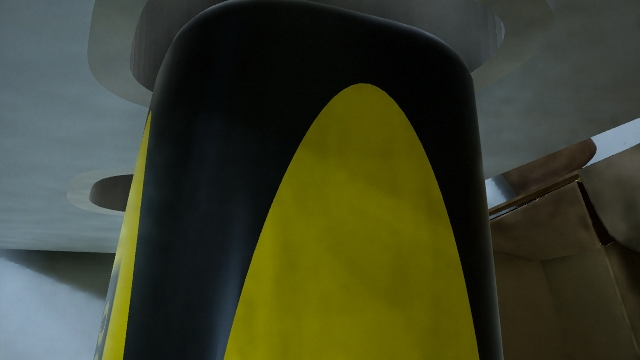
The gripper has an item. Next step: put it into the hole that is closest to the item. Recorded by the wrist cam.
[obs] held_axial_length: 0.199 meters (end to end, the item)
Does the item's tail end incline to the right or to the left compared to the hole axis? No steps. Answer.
left
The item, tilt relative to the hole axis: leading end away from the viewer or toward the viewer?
away
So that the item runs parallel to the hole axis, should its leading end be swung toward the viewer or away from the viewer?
toward
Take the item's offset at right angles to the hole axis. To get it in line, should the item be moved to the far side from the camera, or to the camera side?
To the far side from the camera, 2.0 mm.
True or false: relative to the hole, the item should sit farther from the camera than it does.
True
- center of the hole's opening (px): [308, 61]
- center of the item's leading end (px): [310, 52]
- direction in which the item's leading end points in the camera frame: [0.05, -0.96, 0.28]
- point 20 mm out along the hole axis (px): [310, 317]
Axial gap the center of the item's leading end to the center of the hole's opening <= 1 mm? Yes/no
yes
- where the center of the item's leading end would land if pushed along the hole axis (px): [310, 50]
